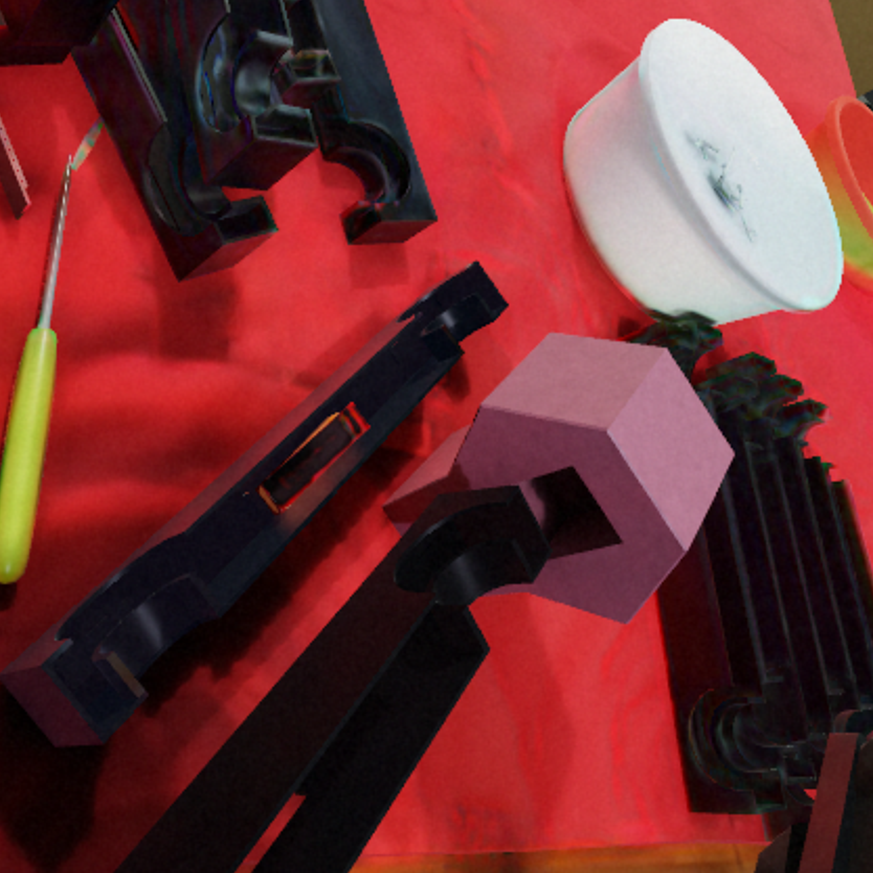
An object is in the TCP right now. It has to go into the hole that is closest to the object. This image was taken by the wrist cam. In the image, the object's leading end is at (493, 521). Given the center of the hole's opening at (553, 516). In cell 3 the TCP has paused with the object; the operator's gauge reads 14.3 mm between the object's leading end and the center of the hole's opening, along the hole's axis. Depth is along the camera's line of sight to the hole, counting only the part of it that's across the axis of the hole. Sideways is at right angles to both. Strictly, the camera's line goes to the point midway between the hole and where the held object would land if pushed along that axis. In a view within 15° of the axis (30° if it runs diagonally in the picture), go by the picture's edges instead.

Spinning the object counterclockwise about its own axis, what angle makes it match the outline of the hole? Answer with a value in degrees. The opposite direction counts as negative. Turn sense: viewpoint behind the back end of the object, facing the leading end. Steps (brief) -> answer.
Across its leading end, its midline runs from (476, 489) to (510, 553)
Matched to the hole, that would run from (472, 490) to (515, 553)
So it's rolled about 9° clockwise
Final answer: 9

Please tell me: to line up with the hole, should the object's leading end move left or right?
Right

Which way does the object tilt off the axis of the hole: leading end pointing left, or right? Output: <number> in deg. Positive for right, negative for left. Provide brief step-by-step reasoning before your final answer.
Leading end at (493, 521)
50 mm back along its center line: (391, 659)
If it were straight, that would be at (388, 656)
The difference has a component of 4.3 px right
At about 4.48 px/mm, that's 4.3 / 4.48 = 1.0 mm
Its back end leans asin(1.0 / 50) = 1° that way, so its leading end points left
Final answer: -1

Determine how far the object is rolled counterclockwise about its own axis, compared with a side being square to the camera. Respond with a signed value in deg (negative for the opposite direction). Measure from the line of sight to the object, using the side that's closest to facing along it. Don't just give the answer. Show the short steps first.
Across its leading end, its midline runs from (476, 489) to (510, 553)
Square to the camera, that would run from (463, 496) to (525, 547)
So it's rolled about 34° clockwise
Final answer: -34

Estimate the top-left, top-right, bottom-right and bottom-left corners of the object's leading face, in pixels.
(438, 494), (518, 484), (553, 551), (471, 556)

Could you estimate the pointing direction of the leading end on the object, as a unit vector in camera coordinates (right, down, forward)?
[0.51, -0.40, 0.76]

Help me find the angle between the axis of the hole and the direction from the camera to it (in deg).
48°

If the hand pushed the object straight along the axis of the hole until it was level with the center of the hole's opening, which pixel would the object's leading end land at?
(518, 491)

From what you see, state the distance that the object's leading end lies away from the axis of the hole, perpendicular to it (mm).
12.2 mm
